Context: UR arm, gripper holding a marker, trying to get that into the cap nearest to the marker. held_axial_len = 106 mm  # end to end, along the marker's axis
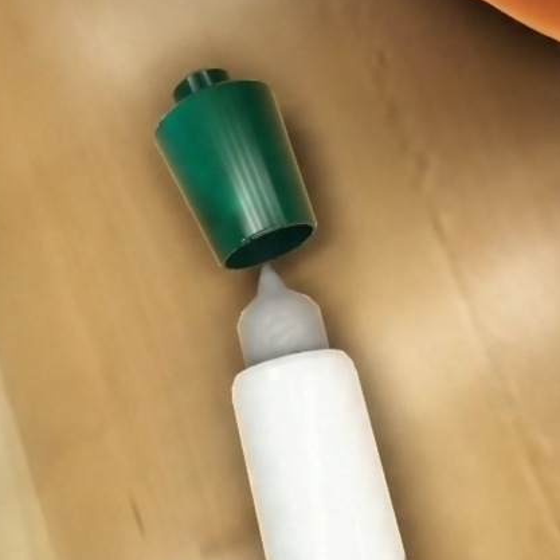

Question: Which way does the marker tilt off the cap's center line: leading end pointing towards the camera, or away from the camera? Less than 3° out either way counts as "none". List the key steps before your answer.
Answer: If it were straight, the marker would be seen about 75° from end-on
It's seen about 71° from end-on
Its rear end leans 75 - 71 = 4° towards the camera, so its leading end points away from the camera
=> Away
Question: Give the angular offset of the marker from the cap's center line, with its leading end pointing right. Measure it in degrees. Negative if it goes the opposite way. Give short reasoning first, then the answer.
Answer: Leading end at (266, 266)
30 mm back along its center line: (315, 475)
If it were straight, that would be at (350, 464)
The difference has a component of 35.0 px left
At about 7.46 px/mm, that's 35.0 / 7.46 = 4.7 mm
Its rear end leans asin(4.7 / 30) = 9° that way, so its leading end points right
=> 9
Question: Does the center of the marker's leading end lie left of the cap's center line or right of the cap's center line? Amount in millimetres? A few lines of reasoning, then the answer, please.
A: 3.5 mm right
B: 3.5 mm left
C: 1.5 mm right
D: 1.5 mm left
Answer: Leading end at (266, 266), cap at (269, 247)
Gap along the axis ≈ 3.0 mm
Pushed straight in, it lands at (258, 247)
Its miss has a component of 10.4 px left
Scale that way ≈ 6.96 px/mm
Offset = 10.4 / 6.96 = 1.5 mm
=> D
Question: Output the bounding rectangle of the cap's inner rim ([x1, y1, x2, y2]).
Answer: [224, 223, 313, 269]
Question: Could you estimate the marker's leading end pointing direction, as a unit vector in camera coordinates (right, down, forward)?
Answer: [-0.22, -0.94, 0.24]
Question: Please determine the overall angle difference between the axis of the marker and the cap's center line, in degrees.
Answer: 10°
